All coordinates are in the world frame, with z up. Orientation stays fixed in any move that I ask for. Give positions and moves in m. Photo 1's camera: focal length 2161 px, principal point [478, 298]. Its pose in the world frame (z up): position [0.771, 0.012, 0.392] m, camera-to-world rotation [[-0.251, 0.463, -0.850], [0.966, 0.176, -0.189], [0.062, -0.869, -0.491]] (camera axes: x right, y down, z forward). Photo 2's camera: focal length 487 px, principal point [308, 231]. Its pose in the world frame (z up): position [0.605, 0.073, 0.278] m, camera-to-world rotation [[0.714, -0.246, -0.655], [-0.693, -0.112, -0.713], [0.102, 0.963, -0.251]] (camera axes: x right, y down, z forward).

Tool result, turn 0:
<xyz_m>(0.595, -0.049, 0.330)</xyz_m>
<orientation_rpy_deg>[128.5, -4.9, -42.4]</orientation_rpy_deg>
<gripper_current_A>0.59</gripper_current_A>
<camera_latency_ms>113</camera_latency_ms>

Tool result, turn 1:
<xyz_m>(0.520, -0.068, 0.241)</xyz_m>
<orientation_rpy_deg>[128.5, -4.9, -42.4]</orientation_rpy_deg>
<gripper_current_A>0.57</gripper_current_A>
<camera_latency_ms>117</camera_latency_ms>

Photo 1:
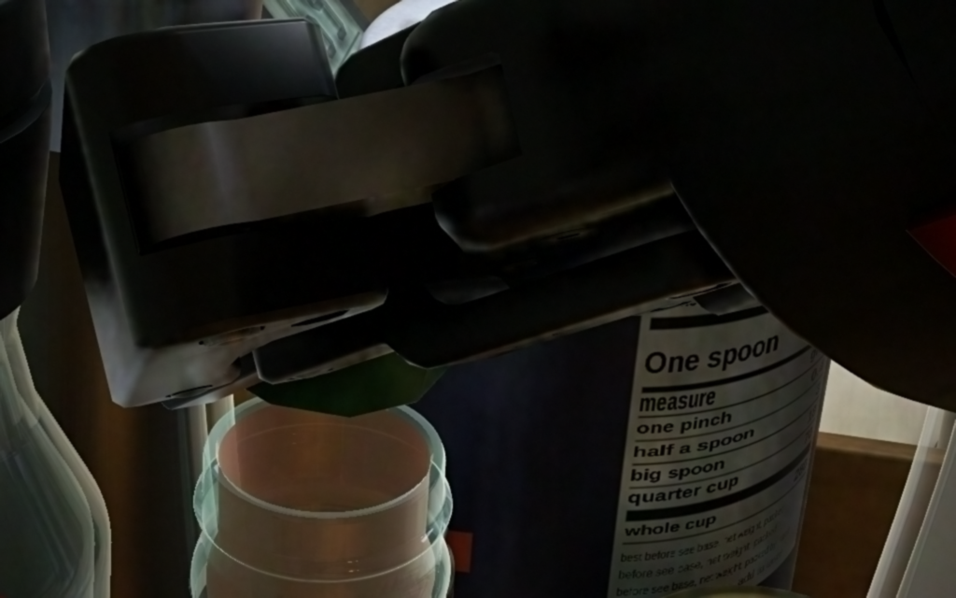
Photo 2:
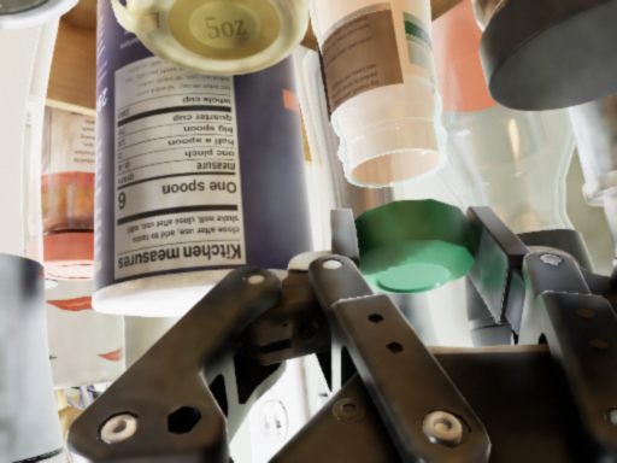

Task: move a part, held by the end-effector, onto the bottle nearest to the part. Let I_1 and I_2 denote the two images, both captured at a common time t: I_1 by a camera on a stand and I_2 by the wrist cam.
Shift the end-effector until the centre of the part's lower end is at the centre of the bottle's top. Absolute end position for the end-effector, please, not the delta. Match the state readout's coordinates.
(0.521, -0.065, 0.220)
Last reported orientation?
[128.5, -4.9, -42.4]
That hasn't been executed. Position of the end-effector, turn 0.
(0.595, -0.049, 0.330)
